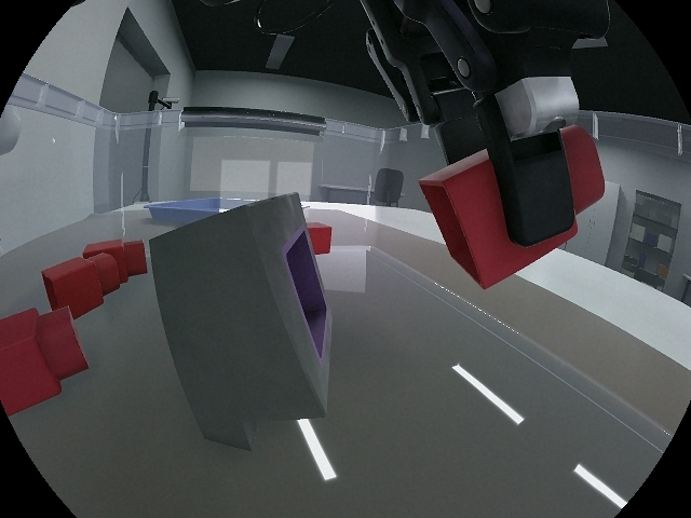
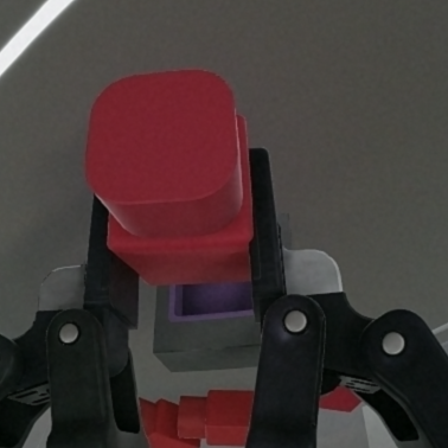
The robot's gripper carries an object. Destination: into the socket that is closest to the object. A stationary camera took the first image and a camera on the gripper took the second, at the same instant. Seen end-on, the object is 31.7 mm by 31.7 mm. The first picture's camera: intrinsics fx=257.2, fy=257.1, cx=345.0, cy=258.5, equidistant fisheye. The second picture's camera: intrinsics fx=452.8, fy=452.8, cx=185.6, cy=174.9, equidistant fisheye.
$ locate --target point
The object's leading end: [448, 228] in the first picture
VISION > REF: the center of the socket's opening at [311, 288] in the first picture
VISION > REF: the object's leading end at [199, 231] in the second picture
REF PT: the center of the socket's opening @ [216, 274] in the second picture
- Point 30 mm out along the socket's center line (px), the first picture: [402, 268]
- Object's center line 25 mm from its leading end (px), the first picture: [512, 195]

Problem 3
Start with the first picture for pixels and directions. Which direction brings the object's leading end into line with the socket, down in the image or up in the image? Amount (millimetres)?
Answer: 8.8 mm down

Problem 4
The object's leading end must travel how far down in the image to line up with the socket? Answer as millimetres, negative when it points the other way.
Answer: 8.8
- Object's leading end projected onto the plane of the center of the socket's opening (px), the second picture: [225, 297]
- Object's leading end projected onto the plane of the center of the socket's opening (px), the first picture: [300, 261]
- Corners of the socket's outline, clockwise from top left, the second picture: [177, 243], [255, 234], [261, 308], [174, 316]

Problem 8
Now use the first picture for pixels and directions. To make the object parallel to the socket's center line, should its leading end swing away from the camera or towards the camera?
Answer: Towards

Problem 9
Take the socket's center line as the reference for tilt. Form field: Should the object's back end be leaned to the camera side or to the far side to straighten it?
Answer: The back end should be leaned 10° to the far side.

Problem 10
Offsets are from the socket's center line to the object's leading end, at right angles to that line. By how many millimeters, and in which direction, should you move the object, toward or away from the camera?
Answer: 6.6 mm away from the camera

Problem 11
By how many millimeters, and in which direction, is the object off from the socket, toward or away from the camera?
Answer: 6.6 mm toward the camera
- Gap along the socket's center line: 45.9 mm
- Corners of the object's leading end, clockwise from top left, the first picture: [416, 180], [442, 181], [485, 292], [451, 257]

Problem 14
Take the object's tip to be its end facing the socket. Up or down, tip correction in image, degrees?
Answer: Up 13°

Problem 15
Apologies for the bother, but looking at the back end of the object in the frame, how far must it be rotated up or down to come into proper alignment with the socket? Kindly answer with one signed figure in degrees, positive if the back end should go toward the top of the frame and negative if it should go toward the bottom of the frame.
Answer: -13°
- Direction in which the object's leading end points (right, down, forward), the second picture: [0.16, 0.43, 0.89]

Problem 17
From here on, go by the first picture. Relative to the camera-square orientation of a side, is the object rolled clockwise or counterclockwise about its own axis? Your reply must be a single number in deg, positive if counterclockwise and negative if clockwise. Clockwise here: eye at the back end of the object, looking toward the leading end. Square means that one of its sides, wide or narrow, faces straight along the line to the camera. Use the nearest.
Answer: 18
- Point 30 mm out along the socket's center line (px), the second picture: [200, 233]
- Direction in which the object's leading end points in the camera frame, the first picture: [-0.88, 0.44, 0.21]

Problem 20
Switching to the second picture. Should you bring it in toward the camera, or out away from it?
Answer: Out away from it

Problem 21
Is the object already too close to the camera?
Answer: Yes
